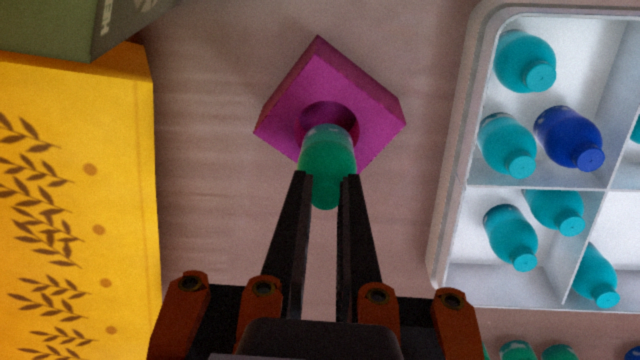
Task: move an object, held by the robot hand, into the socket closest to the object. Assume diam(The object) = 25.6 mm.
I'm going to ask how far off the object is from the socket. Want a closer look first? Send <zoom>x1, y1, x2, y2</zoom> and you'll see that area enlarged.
<zoom>240, 100, 390, 250</zoom>
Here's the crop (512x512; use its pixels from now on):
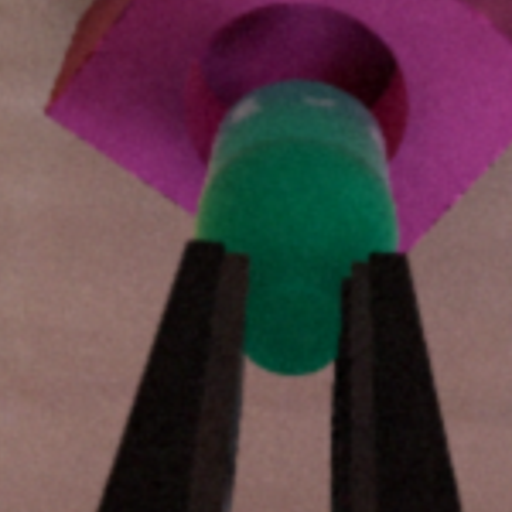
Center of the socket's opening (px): (295, 109)
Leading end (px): (299, 154)
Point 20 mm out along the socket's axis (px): (292, 173)
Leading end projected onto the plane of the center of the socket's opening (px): (300, 129)
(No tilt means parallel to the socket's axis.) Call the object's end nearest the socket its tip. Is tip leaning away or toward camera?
toward
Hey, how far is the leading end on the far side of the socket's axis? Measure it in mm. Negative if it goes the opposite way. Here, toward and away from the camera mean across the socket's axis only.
3
